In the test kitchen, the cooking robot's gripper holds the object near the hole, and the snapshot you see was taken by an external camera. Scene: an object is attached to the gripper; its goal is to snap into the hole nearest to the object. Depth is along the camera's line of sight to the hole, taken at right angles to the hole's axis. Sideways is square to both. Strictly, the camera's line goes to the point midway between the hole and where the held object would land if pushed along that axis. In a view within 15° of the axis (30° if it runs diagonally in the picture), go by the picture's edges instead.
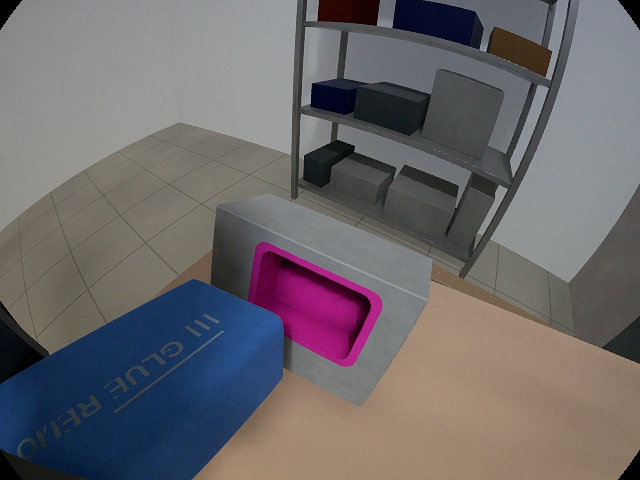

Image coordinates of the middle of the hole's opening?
(304, 308)
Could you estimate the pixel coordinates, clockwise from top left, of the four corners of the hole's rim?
(263, 247), (374, 299), (344, 362), (252, 312)
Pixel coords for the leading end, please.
(238, 325)
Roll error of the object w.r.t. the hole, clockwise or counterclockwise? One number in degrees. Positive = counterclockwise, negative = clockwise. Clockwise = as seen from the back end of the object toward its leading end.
9.8
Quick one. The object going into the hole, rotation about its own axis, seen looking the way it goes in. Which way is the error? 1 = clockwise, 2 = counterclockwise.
2
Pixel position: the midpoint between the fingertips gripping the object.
(54, 458)
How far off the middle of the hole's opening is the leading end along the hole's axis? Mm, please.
15.5 mm
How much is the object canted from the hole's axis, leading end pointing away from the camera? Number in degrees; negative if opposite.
-0.7
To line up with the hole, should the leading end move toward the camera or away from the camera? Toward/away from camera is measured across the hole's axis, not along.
Toward
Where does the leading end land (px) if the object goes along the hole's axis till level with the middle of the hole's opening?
(267, 303)
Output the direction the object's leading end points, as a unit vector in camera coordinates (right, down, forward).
[0.41, -0.27, 0.87]
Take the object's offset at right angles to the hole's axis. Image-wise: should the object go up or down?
Down
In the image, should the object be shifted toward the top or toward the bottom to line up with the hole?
Toward the bottom
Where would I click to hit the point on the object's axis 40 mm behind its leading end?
(132, 408)
